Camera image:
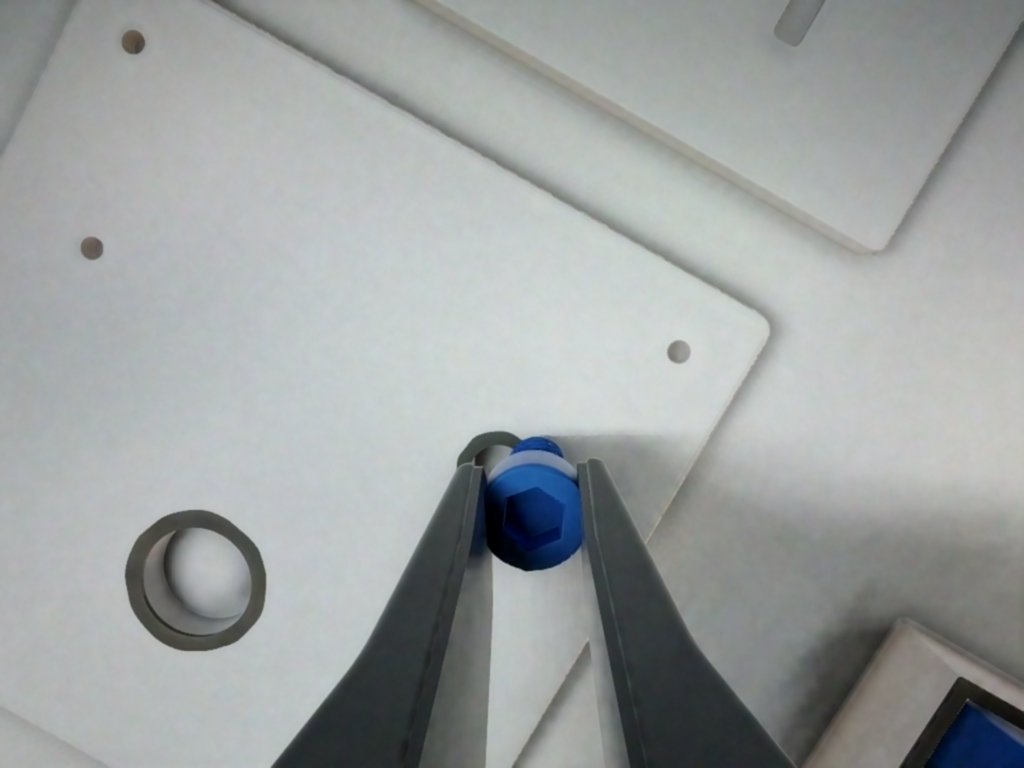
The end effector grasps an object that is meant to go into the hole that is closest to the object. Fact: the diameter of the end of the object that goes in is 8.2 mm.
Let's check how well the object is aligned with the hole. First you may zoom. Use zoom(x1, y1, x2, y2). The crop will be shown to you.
zoom(380, 360, 610, 590)
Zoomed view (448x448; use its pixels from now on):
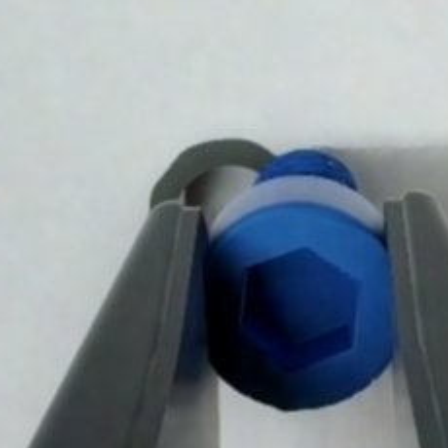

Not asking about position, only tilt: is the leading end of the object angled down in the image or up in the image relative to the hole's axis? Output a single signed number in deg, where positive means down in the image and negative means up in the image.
-2.1

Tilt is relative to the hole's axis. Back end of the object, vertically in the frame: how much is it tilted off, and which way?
2.1°, down

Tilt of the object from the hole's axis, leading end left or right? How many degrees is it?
0.0°

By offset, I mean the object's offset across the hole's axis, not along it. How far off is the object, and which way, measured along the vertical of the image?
1.9 mm toward the top
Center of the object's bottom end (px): (304, 201)
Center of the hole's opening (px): (231, 222)
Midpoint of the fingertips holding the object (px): (286, 228)
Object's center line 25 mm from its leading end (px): (299, 293)
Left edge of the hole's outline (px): (173, 222)
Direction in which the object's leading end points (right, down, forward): [0.04, -0.14, 0.99]

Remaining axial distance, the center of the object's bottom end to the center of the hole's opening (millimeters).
Can't tell exactly from nearly end-on: roughly 0 to 7 mm. A side view would help.
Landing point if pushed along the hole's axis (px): (304, 198)
